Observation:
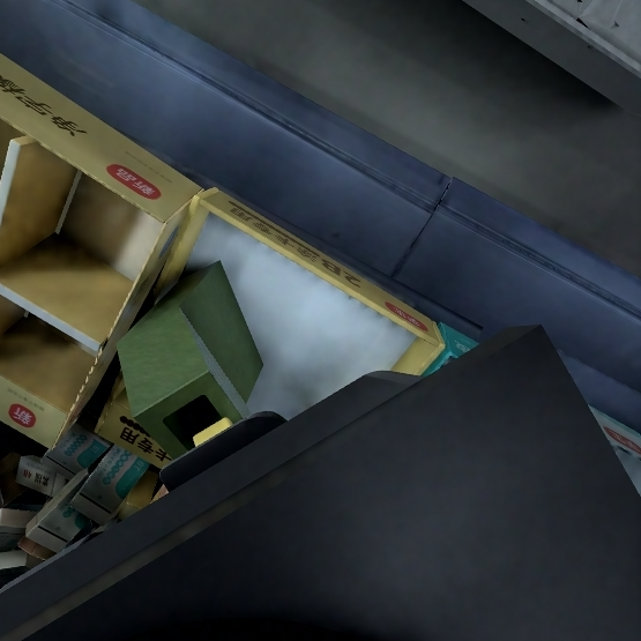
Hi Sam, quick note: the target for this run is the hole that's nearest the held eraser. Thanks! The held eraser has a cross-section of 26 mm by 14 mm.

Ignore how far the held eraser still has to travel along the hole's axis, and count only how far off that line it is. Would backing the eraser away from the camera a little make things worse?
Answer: Yes
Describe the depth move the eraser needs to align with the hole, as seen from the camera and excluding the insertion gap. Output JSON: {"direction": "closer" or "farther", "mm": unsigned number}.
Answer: {"direction": "closer", "mm": 5.9}
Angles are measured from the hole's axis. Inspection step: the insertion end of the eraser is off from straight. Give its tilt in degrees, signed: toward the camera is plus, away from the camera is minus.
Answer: 5°
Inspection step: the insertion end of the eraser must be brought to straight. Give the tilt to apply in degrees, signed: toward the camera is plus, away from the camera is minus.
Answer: -5°
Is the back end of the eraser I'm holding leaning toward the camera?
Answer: No.
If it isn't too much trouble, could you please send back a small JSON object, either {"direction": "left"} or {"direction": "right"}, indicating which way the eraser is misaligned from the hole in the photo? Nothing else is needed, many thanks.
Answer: {"direction": "right"}
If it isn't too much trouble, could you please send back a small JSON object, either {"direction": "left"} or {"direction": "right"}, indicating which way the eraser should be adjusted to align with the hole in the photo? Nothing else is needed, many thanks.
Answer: {"direction": "left"}
